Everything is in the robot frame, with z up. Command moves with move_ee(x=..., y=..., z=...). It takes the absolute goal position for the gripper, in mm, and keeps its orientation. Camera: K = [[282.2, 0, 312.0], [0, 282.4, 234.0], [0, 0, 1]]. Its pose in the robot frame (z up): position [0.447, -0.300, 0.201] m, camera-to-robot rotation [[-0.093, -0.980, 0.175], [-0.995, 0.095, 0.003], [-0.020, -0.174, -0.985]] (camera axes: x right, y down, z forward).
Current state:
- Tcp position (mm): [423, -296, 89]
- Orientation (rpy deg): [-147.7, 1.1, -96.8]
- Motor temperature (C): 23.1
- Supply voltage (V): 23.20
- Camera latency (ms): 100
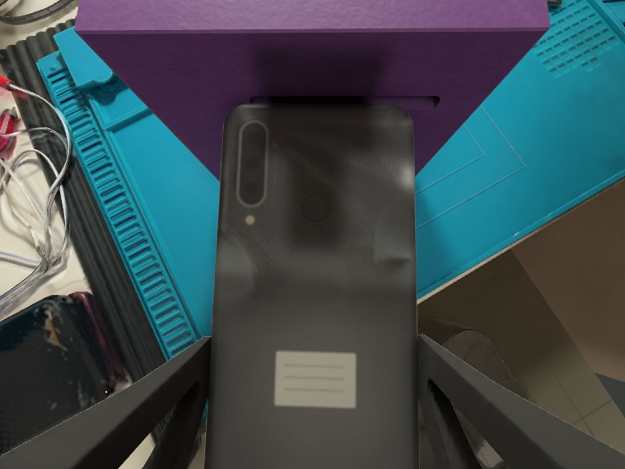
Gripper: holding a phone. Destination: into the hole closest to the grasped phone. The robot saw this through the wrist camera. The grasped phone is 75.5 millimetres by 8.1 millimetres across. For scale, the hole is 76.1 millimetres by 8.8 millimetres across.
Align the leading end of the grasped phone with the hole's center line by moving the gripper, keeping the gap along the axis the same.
move_ee(x=422, y=-306, z=89)
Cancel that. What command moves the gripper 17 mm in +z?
move_ee(x=423, y=-296, z=106)
